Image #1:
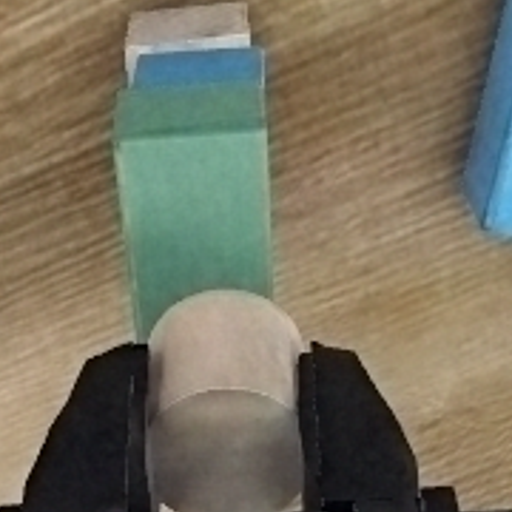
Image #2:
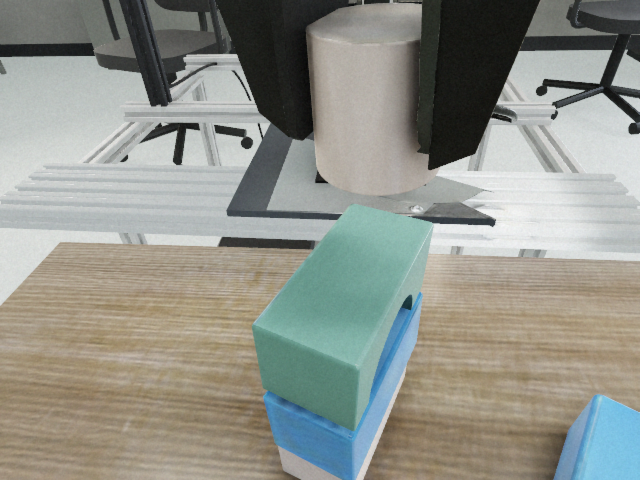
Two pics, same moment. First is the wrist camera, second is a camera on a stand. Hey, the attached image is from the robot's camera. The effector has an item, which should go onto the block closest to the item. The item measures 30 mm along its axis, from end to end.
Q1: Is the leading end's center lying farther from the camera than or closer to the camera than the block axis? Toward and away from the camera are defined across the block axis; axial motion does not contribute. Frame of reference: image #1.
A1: Closer
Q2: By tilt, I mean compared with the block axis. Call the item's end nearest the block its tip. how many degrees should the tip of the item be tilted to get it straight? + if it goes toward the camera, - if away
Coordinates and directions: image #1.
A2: -3°
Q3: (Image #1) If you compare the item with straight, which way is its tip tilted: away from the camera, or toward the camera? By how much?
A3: Toward the camera, 3 degrees
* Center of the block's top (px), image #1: (200, 277)
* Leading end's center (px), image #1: (225, 356)
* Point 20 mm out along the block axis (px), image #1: (199, 326)
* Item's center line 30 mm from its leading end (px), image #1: (226, 460)
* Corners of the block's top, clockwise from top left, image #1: (111, 138), (267, 129), (278, 398), (142, 405)
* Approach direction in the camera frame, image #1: [-0.01, -0.57, 0.82]
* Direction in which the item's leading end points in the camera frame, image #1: [-0.01, -0.61, 0.79]
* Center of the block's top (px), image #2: (354, 266)
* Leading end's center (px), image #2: (377, 161)
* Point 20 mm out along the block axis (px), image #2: (355, 208)
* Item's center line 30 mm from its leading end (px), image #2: (381, 20)
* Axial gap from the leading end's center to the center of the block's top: 34 mm
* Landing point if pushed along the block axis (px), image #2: (371, 268)
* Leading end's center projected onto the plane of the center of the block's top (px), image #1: (223, 270)
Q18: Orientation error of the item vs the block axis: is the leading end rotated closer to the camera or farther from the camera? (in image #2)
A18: Farther
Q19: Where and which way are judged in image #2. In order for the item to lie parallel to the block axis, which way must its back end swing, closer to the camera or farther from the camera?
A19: Farther
